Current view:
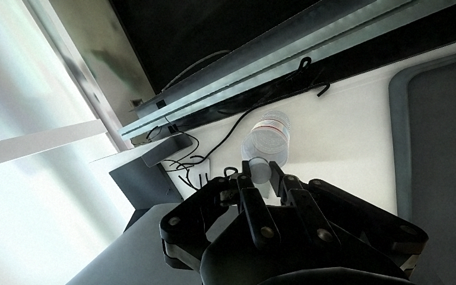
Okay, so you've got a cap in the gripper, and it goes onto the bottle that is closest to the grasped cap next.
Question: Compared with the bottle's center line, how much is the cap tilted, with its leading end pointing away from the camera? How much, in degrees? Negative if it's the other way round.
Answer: 15
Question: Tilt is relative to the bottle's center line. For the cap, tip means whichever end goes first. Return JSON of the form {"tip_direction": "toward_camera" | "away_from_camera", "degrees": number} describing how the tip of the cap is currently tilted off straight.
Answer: {"tip_direction": "away_from_camera", "degrees": 15}
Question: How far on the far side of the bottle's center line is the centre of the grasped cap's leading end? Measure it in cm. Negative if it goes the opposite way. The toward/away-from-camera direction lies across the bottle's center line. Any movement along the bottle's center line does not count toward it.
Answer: -0.01
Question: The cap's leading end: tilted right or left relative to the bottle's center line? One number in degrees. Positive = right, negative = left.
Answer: -17
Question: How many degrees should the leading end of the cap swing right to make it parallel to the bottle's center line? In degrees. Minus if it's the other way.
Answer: 17
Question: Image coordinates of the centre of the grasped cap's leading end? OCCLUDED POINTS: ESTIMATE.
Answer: (257, 167)
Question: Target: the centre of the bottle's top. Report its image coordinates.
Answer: (258, 163)
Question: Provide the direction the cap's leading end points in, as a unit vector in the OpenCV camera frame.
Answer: [0.04, -0.25, 0.97]
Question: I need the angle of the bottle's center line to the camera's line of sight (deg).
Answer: 33 degrees
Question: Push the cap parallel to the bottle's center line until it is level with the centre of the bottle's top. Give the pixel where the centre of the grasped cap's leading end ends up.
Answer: (258, 163)
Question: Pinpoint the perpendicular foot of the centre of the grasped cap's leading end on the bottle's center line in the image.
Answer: (257, 167)
